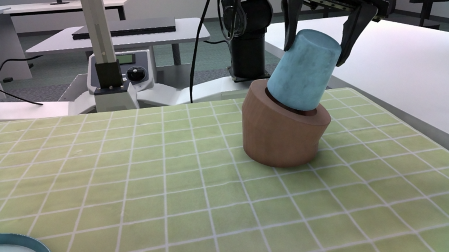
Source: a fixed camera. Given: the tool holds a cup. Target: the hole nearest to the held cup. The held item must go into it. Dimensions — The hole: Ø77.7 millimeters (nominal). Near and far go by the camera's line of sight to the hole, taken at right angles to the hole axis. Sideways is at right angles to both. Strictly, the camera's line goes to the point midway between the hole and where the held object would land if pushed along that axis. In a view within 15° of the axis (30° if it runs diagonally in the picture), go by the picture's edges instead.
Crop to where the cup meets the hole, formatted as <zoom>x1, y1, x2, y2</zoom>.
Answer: <zoom>230, 20, 370, 160</zoom>
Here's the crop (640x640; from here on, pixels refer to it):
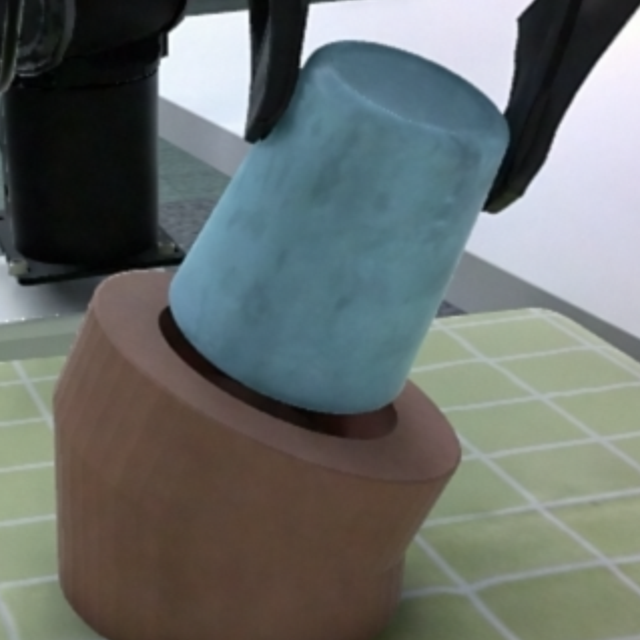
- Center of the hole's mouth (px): [278, 366]
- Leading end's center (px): [286, 331]
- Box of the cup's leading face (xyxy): [169, 257, 404, 415]
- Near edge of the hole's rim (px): [256, 409]
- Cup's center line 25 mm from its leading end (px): [322, 264]
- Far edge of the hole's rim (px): [296, 330]
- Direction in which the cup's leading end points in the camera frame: [-0.26, 0.71, 0.65]
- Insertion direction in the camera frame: [-0.33, 0.81, 0.49]
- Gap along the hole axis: 8 mm
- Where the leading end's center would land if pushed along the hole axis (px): [275, 354]
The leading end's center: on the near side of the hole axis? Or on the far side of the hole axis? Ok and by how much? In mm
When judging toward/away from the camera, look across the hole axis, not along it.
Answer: Far side, 8 mm
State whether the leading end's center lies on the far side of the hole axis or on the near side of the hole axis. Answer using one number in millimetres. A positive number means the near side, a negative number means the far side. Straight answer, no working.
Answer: -8
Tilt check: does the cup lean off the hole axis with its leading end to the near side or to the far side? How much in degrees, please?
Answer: Far side, 12°
